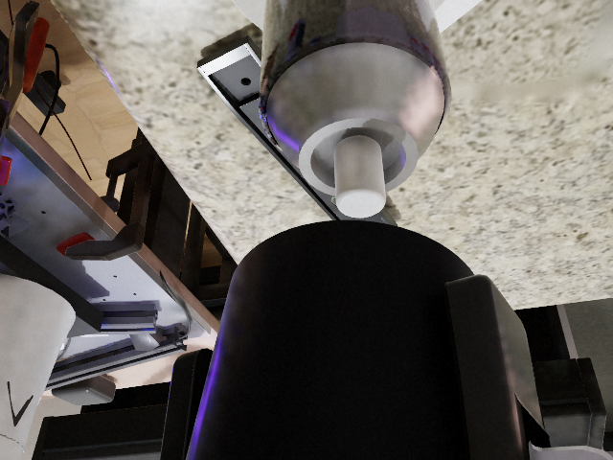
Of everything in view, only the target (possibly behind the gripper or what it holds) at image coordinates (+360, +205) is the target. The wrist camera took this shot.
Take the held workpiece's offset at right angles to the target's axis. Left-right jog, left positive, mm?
-2.8 mm

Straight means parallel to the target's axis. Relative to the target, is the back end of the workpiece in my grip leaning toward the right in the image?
No

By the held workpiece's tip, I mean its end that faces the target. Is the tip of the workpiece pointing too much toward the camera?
No

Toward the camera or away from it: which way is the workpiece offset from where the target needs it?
Toward

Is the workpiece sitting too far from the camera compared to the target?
No
